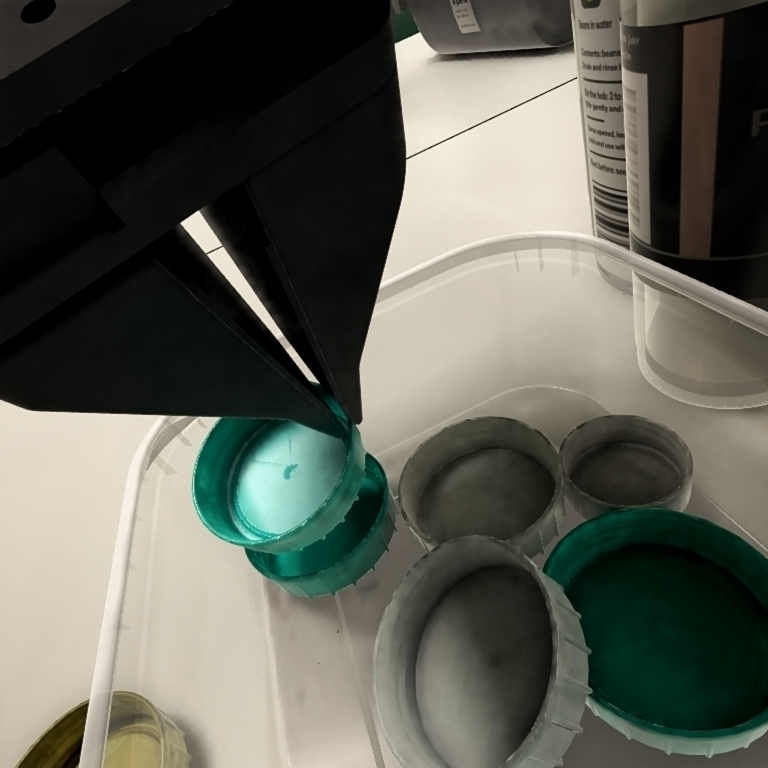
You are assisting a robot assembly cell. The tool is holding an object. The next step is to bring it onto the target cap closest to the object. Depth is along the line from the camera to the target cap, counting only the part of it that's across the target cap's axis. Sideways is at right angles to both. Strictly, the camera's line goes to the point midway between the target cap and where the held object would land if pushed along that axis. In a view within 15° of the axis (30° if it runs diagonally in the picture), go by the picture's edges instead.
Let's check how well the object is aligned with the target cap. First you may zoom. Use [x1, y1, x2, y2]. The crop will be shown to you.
[200, 350, 460, 610]
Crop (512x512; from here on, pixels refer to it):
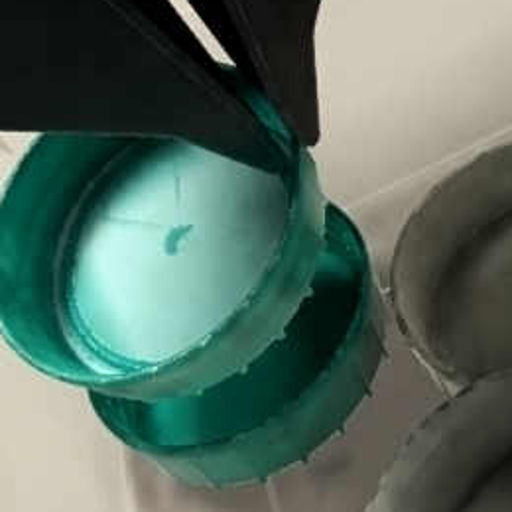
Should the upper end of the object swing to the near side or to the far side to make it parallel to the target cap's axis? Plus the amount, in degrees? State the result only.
Far side, 14.9 degrees
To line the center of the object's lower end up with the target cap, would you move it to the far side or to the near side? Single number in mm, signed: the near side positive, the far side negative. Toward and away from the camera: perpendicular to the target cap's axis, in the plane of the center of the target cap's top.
0
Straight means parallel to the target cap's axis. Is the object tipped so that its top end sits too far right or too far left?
left
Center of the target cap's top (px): [224, 305]
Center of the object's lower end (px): [183, 245]
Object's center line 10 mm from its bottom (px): [145, 213]
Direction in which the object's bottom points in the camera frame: [0.30, 0.52, 0.80]
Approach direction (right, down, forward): [0.33, 0.74, 0.59]
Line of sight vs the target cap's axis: 45.8 degrees
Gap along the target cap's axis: 13 mm
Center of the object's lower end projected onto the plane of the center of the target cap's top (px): [223, 304]
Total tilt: 17.2 degrees
